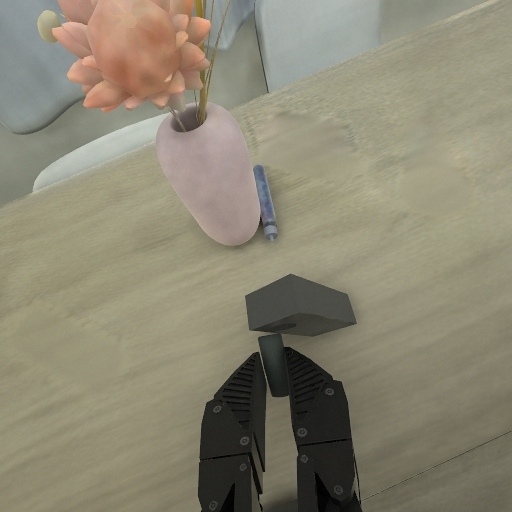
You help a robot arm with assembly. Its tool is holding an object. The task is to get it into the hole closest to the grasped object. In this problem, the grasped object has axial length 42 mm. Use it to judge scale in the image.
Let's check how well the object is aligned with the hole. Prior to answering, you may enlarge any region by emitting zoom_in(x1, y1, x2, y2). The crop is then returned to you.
zoom_in(210, 290, 340, 420)
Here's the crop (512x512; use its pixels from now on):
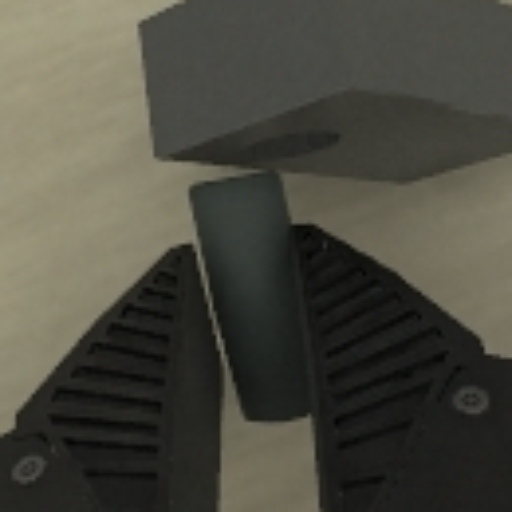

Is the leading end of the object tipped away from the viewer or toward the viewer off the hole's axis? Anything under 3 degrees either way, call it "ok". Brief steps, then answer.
If it were straight, the object would be seen about 79° from end-on
It's seen about 90° from end-on
Its rear end leans 90 - 79 = 11° away from the viewer, so its leading end points toward the viewer
Answer: Toward

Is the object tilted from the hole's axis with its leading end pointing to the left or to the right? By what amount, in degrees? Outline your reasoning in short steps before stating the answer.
Leading end at (233, 176)
30 mm back along its center line: (262, 345)
If it were straight, that would be at (259, 347)
The difference has a component of 2.5 px to the right
At about 5.53 px/mm, that's 2.5 / 5.53 = 0.5 mm
Its rear end leans asin(0.5 / 30) = 1° that way, so its leading end points to the left
Answer: Left, 1 degree
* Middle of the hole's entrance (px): (289, 146)
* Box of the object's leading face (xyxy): [186, 168, 280, 185]
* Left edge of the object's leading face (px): (185, 185)
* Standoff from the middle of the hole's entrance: 3.2 mm
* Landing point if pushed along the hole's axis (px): (230, 160)
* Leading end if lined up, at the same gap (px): (292, 163)
